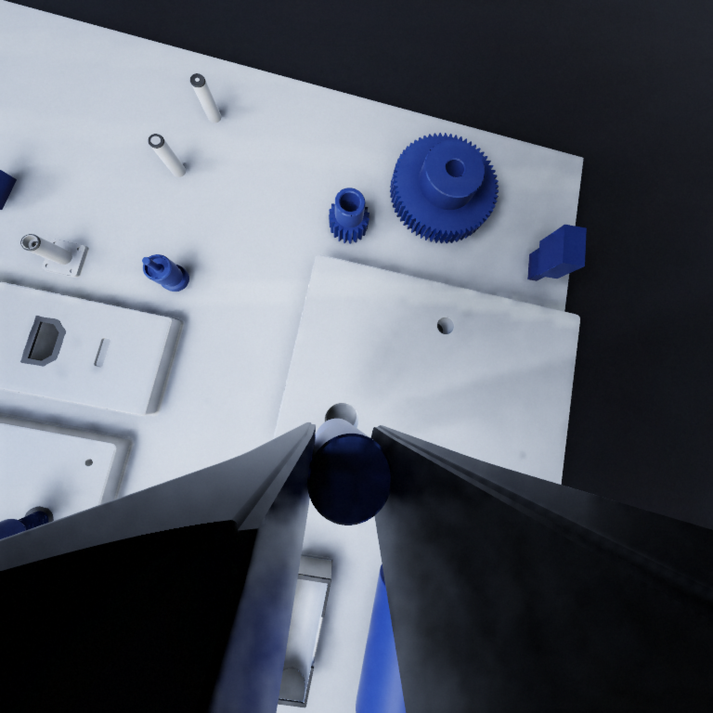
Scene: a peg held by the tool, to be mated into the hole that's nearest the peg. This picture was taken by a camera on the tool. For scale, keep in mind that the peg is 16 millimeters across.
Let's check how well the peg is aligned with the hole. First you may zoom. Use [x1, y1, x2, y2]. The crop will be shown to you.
[270, 380, 450, 560]
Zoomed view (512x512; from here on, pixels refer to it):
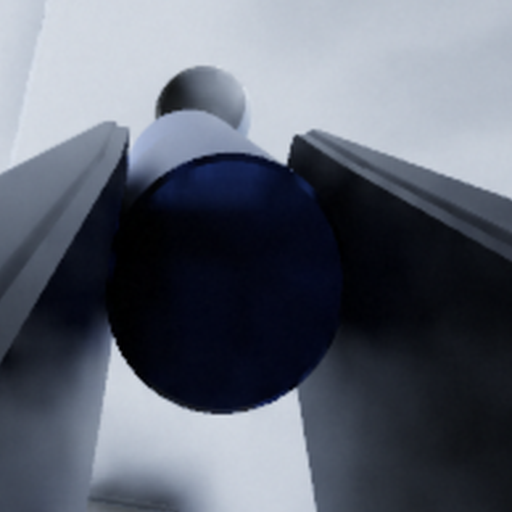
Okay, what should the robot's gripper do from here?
Swing the peg's rear end 3° left and 5° toward the bottom of the picture, pivoting on its leading end. Shift the peg 2.7 mm right and 2.5 mm toward the top of the picture. Then slide it straight in.
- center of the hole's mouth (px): [203, 114]
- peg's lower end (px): [187, 172]
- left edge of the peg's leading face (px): [125, 174]
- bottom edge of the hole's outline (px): [203, 164]
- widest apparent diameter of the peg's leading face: 128 px
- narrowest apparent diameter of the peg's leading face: 121 px
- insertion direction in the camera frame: [-0.08, 0.09, 0.99]
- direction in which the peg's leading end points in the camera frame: [-0.13, 0.18, 0.97]
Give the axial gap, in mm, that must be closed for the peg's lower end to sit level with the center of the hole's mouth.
Can't tell exactly when looking along the axis: about 25 to 39 mm. A side view would help.
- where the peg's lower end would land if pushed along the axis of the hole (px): [188, 129]
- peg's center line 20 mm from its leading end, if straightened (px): [186, 218]
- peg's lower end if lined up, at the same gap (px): [208, 152]
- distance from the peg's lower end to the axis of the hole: 3.7 mm
